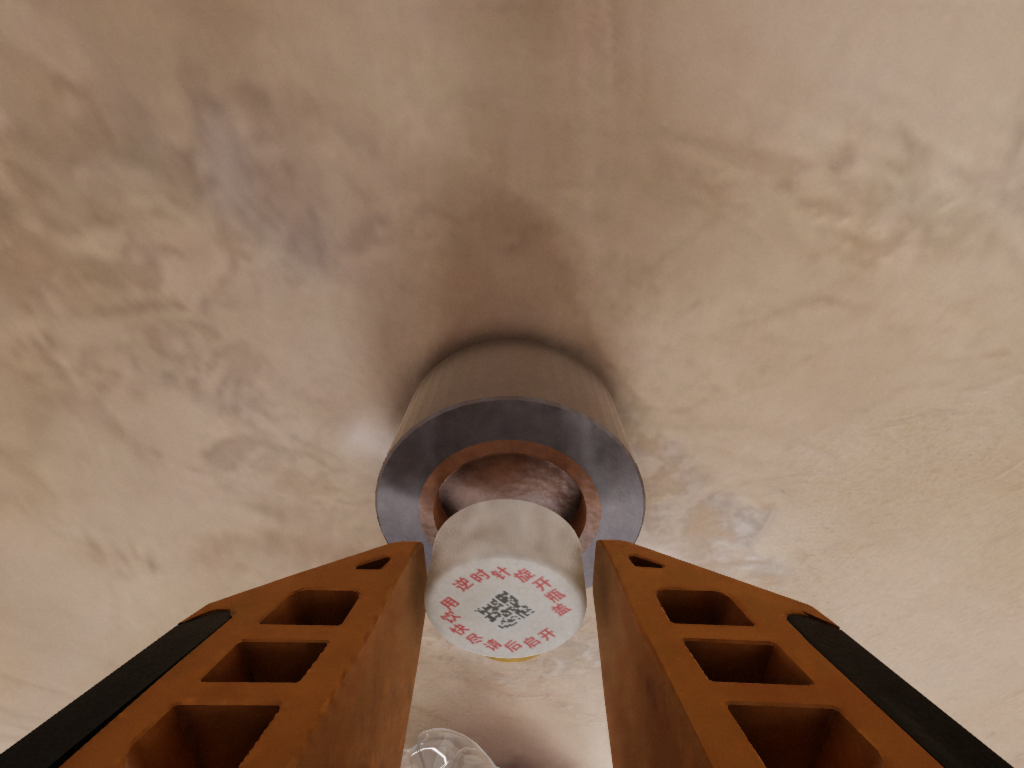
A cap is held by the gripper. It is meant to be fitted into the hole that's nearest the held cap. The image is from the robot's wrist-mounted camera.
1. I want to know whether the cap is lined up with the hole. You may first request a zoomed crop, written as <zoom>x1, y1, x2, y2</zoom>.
<zoom>380, 370, 680, 670</zoom>
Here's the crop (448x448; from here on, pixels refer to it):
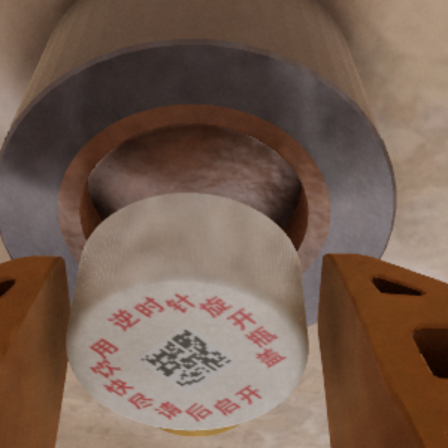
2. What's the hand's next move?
Move the cap 2 mm towards the camera. Then push it straight in.
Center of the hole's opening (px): (193, 218)
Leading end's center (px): (190, 276)
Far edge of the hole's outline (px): (191, 300)
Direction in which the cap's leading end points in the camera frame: [0.03, -0.47, 0.88]
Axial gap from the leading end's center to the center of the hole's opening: 10 mm
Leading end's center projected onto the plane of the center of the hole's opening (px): (191, 226)
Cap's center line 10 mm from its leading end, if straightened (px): (188, 338)
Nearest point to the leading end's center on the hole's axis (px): (192, 268)
